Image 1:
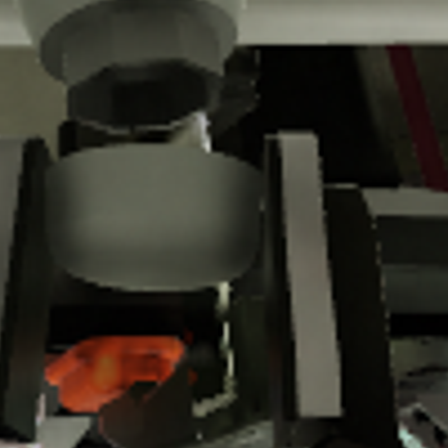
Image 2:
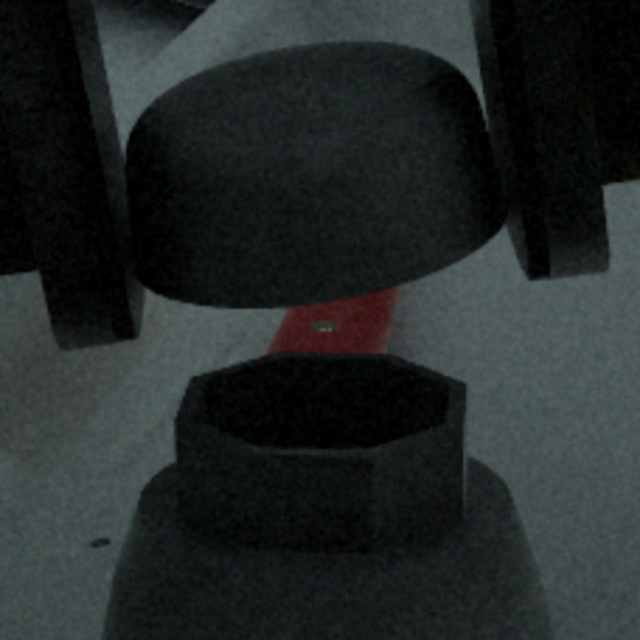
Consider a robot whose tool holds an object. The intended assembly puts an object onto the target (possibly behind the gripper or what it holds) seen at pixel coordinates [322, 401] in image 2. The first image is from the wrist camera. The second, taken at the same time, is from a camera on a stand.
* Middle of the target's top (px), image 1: (144, 98)
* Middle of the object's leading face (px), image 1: (154, 183)
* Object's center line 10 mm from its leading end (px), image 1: (152, 254)
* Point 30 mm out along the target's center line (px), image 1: (169, 298)
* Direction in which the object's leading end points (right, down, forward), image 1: [0.03, -0.87, 0.48]
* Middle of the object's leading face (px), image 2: (318, 230)
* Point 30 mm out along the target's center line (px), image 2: (317, 46)
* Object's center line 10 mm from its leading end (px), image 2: (298, 115)
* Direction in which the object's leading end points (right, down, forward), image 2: [0.18, 0.92, 0.34]
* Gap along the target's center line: 14.3 mm
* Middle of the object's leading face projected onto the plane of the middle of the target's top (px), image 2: (320, 394)
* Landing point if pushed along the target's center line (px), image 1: (143, 93)

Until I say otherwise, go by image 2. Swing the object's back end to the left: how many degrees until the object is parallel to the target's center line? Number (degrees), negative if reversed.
-8

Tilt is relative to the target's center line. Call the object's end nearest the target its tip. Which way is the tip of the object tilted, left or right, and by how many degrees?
Right, 8 degrees

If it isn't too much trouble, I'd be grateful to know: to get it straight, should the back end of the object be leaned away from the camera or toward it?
Away

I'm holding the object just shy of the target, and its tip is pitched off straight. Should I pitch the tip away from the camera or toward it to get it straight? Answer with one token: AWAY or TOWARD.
TOWARD

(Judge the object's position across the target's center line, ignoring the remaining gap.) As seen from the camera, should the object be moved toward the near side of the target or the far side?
near

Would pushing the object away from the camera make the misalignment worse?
Yes

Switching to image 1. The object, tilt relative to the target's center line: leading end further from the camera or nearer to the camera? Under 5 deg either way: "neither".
neither

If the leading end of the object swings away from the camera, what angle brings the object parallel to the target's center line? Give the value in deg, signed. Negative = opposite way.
3
